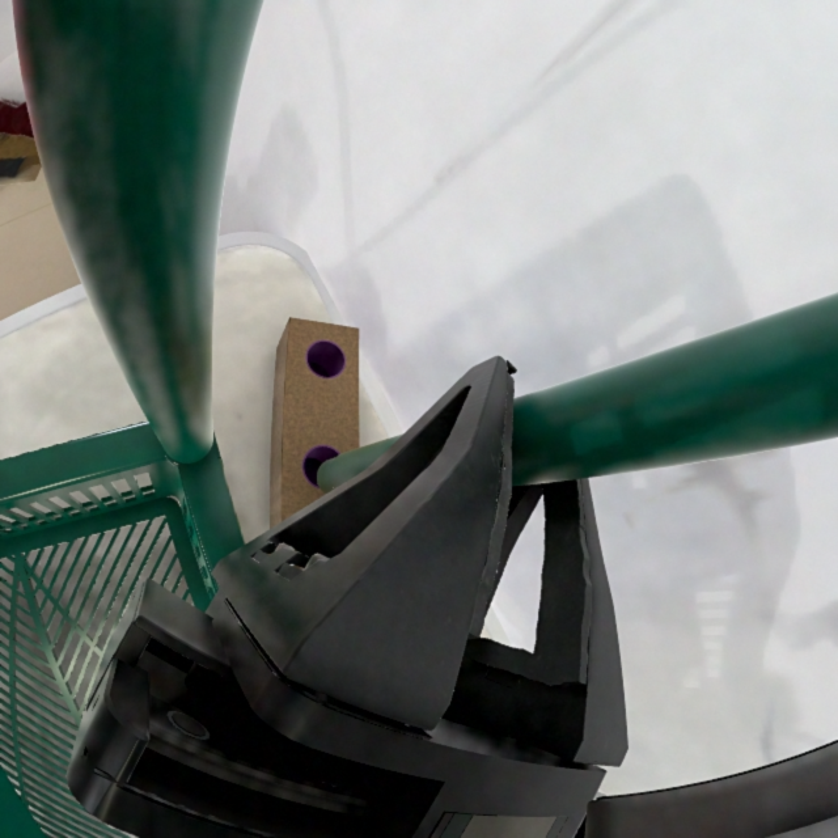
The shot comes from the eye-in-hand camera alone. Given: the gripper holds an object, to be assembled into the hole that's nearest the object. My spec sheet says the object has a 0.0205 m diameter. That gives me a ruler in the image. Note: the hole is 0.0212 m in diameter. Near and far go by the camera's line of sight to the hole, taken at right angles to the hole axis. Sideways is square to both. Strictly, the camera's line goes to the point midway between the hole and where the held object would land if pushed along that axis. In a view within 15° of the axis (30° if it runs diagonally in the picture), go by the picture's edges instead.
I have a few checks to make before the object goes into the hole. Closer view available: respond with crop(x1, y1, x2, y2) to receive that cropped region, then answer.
crop(250, 450, 390, 590)
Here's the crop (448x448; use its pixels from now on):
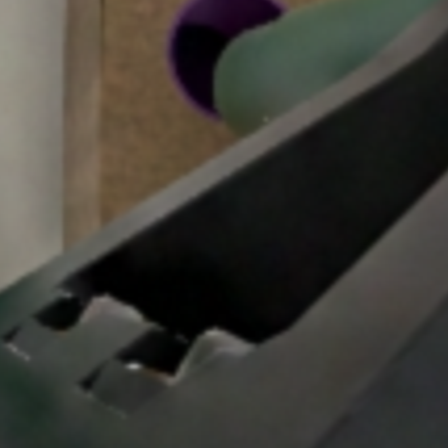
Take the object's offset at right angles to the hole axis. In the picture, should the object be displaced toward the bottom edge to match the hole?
No
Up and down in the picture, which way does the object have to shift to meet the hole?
Up
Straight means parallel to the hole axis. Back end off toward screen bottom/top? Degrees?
Toward screen bottom, 6°
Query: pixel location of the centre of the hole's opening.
(237, 53)
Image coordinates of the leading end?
(271, 88)
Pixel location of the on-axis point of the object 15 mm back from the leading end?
(309, 81)
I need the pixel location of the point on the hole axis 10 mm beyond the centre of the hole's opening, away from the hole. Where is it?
(253, 42)
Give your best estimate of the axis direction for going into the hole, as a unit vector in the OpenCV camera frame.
[-0.45, 0.27, 0.85]
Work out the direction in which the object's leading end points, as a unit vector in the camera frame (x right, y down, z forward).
[-0.53, 0.19, 0.83]
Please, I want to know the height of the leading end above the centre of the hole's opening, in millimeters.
16.1
